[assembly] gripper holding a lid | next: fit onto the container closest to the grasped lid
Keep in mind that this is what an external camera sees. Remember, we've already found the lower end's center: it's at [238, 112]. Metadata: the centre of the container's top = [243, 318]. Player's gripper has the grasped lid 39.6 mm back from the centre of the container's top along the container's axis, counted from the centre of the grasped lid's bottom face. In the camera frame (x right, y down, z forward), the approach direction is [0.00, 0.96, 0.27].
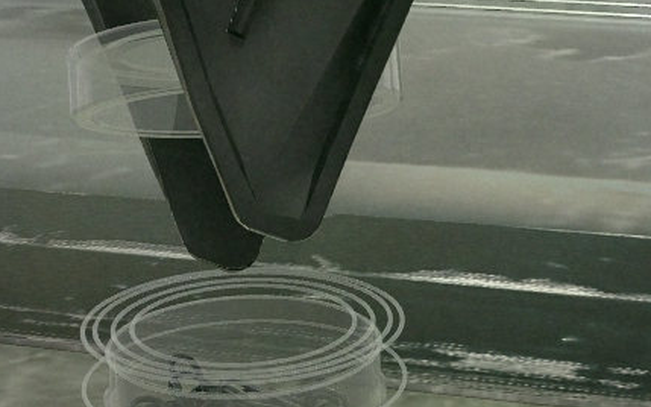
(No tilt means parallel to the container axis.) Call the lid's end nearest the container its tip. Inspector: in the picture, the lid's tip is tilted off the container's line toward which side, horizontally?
Right
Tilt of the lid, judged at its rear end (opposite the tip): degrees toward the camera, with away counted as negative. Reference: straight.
-23°
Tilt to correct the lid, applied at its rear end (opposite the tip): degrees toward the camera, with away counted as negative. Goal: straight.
23°
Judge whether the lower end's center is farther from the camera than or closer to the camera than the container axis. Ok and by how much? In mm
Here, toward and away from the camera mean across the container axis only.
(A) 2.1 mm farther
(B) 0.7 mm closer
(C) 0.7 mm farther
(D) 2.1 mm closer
D
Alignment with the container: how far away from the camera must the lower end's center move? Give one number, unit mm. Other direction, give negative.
2.1
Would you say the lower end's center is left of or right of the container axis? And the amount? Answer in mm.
0.3 mm right
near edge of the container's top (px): [245, 369]
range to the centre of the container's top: 33.5 cm
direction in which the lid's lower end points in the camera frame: [0.08, 0.99, -0.12]
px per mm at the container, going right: 5.5
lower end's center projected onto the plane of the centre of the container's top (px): [245, 322]
